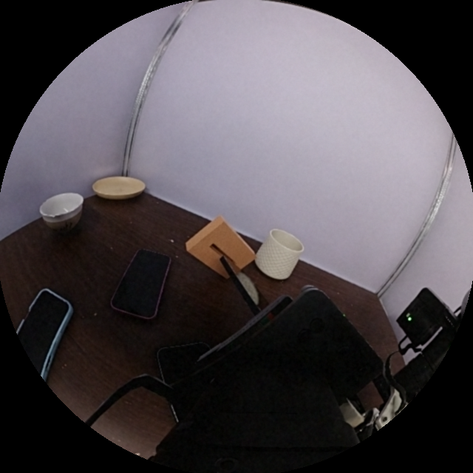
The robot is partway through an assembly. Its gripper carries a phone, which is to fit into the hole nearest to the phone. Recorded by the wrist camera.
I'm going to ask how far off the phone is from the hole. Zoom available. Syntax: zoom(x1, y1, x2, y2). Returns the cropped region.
zoom(170, 200, 300, 330)
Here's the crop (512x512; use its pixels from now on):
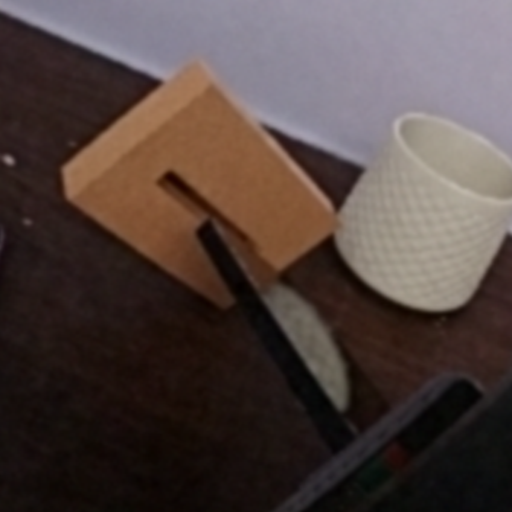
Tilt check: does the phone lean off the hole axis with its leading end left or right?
left
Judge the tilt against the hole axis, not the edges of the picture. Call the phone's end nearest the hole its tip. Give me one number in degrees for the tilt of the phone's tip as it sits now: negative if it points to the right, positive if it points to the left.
+7°
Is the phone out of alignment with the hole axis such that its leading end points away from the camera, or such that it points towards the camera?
away
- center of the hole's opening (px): (213,219)
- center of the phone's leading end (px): (248,256)
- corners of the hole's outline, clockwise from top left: (153,182), (171,168), (264,249), (249,260)
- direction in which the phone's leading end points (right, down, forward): [-0.41, -0.44, 0.80]
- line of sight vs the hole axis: 45°
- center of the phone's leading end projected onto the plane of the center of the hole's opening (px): (227,212)
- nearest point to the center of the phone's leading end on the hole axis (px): (233,264)
